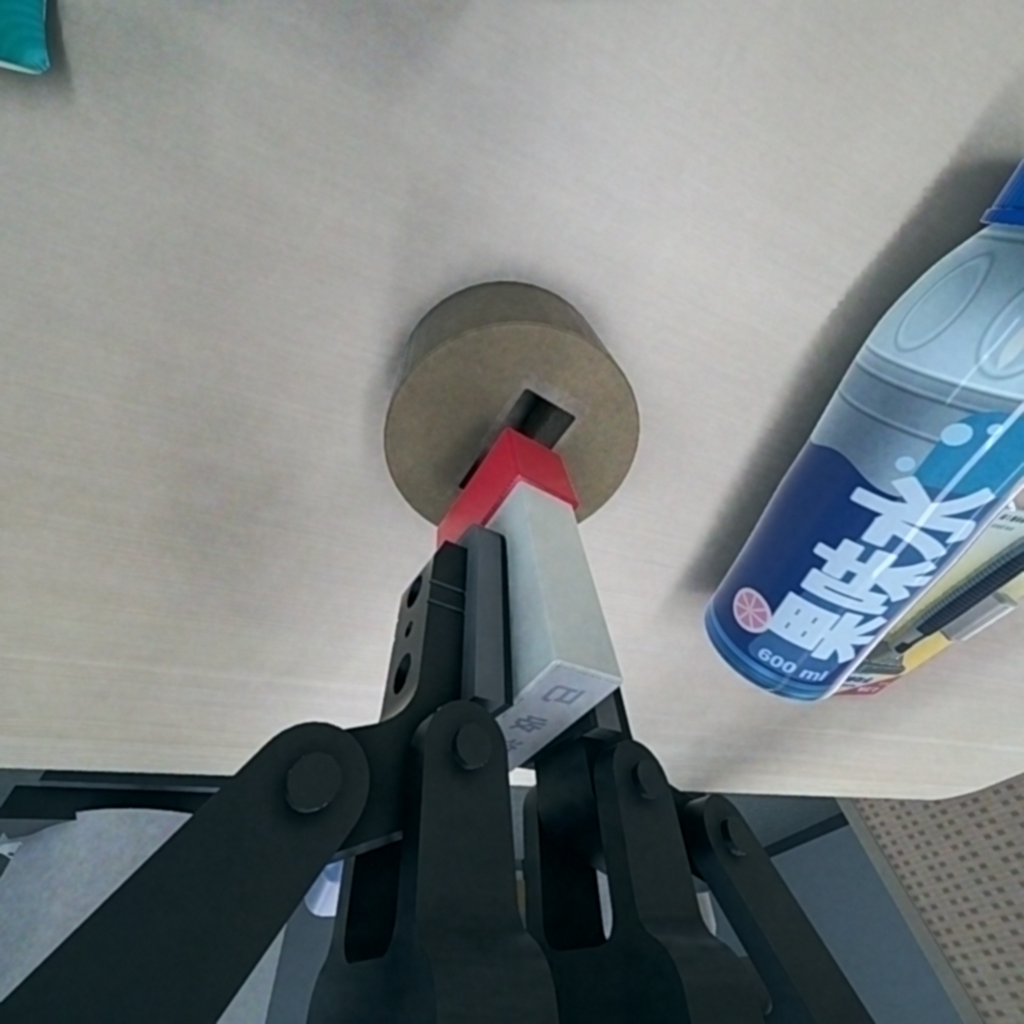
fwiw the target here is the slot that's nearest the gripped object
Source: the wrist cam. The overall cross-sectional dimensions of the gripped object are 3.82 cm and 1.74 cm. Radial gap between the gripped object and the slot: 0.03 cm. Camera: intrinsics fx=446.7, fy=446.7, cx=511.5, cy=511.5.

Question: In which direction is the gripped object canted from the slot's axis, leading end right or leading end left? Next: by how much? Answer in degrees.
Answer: left, 1 deg
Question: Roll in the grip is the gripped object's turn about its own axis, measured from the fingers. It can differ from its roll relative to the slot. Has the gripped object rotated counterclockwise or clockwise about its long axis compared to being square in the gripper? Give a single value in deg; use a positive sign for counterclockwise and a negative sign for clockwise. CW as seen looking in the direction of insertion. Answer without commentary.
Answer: 0
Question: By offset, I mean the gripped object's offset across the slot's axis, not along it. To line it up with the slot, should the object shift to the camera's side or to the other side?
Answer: the camera's side
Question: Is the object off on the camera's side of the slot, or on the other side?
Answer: the other side
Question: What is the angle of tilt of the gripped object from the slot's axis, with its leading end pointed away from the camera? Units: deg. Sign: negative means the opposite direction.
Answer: 2
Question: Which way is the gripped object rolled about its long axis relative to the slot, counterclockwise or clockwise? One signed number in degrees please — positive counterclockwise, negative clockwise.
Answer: 0
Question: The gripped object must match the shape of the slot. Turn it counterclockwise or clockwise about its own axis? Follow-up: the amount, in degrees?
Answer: 0 deg
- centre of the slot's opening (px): (514, 453)
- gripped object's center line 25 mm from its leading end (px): (505, 557)
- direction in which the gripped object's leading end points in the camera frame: [-0.11, -0.61, 0.79]
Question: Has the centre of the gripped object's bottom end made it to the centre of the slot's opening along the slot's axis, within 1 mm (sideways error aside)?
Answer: no
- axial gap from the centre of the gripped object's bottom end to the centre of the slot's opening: 17 mm
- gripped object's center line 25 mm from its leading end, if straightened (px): (503, 560)
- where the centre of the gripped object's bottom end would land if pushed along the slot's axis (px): (492, 460)
